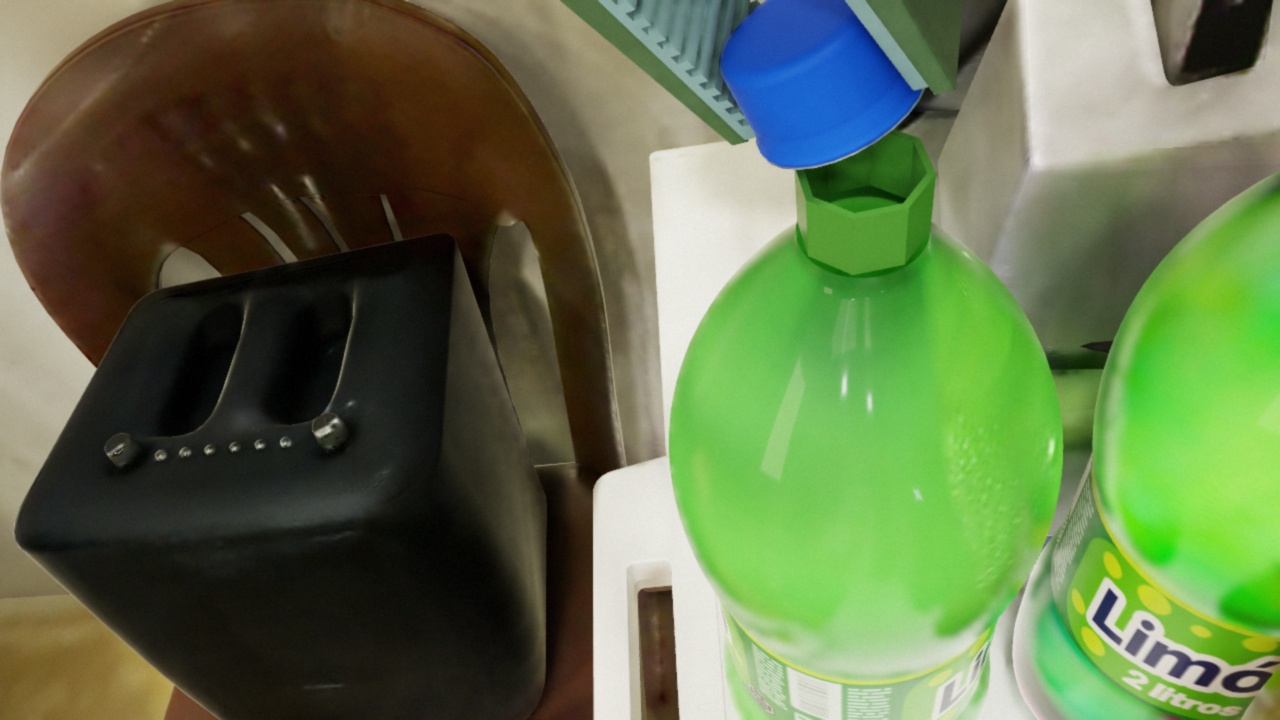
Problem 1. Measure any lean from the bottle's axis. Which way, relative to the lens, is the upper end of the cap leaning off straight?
Away from the lens
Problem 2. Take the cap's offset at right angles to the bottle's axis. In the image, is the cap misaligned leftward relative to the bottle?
Yes
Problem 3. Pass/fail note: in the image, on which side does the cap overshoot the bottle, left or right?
Left
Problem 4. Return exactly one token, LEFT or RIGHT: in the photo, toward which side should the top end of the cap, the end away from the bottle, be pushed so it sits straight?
RIGHT
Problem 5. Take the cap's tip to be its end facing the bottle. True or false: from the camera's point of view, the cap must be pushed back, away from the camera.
False
